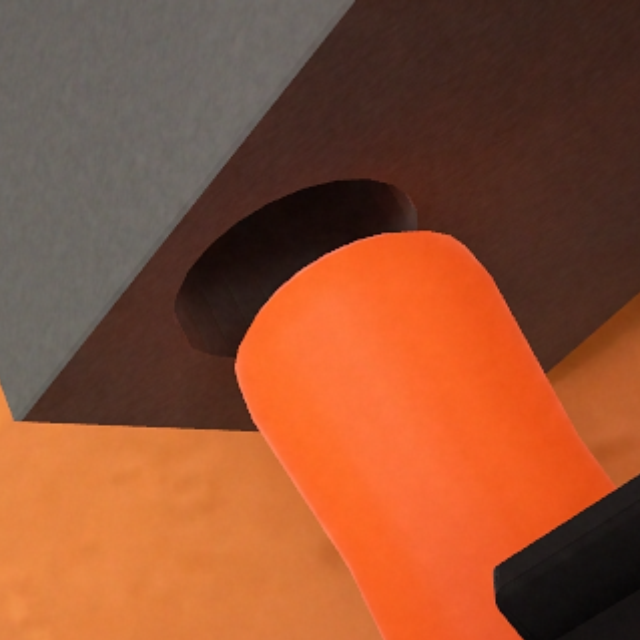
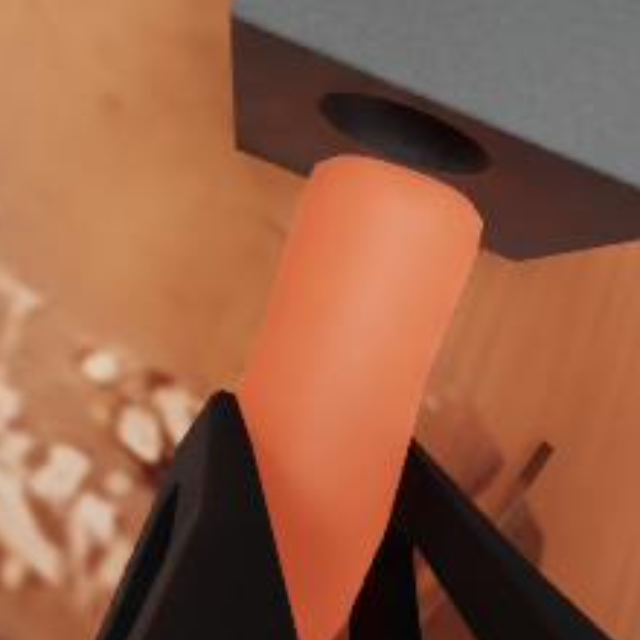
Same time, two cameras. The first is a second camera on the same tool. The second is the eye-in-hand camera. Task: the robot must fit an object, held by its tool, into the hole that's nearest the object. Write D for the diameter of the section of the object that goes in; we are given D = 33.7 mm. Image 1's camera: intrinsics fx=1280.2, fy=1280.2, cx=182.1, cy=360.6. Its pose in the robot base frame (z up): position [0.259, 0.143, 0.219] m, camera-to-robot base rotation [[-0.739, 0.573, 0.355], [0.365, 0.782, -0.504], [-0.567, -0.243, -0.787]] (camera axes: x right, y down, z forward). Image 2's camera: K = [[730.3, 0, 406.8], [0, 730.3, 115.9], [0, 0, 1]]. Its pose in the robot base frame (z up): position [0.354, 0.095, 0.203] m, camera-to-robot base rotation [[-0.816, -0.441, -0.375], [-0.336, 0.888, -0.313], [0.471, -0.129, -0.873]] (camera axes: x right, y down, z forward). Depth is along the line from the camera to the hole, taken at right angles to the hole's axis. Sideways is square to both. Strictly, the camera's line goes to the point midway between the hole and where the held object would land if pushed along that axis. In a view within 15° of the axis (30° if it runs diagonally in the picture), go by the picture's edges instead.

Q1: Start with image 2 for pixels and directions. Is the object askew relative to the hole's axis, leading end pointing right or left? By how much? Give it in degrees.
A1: Left, 1 degree
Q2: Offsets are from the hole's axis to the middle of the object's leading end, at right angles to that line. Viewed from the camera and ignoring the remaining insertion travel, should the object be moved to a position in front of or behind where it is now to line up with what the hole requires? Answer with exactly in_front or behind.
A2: in_front
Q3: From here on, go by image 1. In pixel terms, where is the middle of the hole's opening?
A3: (297, 274)
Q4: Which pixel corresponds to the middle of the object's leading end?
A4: (347, 309)
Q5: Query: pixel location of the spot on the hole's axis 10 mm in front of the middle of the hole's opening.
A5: (329, 333)
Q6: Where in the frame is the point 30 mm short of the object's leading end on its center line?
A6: (464, 505)
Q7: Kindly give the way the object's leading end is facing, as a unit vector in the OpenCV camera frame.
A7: [-0.38, -0.77, 0.52]
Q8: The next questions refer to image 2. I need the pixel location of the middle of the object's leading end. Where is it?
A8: (401, 185)
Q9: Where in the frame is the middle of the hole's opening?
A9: (402, 136)
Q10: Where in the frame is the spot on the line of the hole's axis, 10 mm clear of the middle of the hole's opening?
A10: (384, 184)
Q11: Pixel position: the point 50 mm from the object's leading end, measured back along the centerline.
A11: (306, 464)
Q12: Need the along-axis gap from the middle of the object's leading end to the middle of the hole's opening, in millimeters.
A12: 8.7 mm
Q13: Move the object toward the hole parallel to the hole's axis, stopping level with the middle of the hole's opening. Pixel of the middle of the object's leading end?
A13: (416, 144)
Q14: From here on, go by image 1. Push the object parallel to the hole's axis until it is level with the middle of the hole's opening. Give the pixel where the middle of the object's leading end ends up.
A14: (318, 259)
